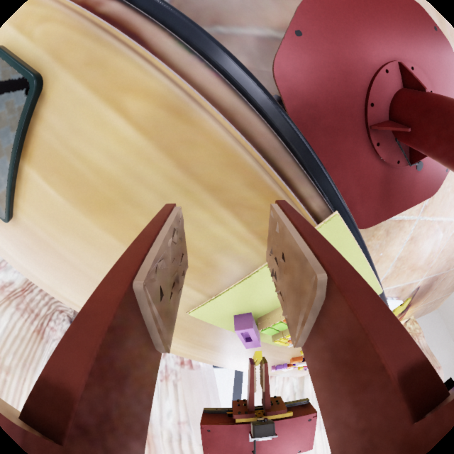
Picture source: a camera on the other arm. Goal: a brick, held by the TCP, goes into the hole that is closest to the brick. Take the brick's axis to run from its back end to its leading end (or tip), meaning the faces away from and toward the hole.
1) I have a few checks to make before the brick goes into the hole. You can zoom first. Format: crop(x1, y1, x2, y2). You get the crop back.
crop(200, 280, 300, 380)
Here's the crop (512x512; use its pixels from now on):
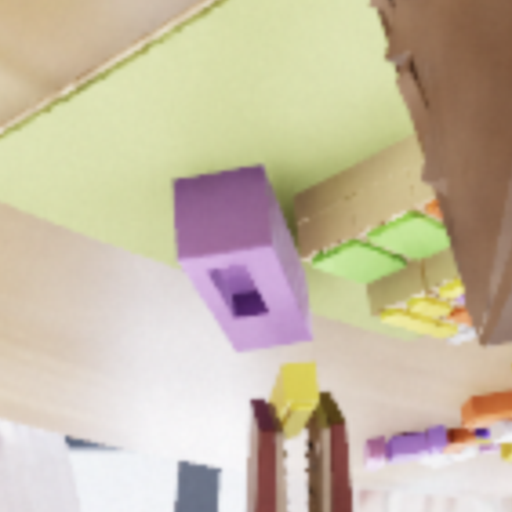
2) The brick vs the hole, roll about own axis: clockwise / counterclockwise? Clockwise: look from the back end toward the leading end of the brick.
Clockwise
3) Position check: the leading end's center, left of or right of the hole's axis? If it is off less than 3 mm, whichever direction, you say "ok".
Right
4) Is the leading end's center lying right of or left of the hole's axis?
Right
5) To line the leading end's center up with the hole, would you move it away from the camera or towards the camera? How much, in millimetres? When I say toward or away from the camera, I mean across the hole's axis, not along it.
Can't tell exactly from this view: somewhere between 25.0 mm towards and 15.0 mm towards. I'd look again from closer, or from another side.
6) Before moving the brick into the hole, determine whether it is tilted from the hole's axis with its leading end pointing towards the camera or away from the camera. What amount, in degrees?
1 degree towards
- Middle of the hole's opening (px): [239, 293]
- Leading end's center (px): [290, 381]
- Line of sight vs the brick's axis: 74 degrees
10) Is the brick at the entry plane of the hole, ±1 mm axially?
No
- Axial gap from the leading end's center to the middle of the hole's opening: 18.1 mm
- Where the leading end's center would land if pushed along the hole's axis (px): [283, 315]
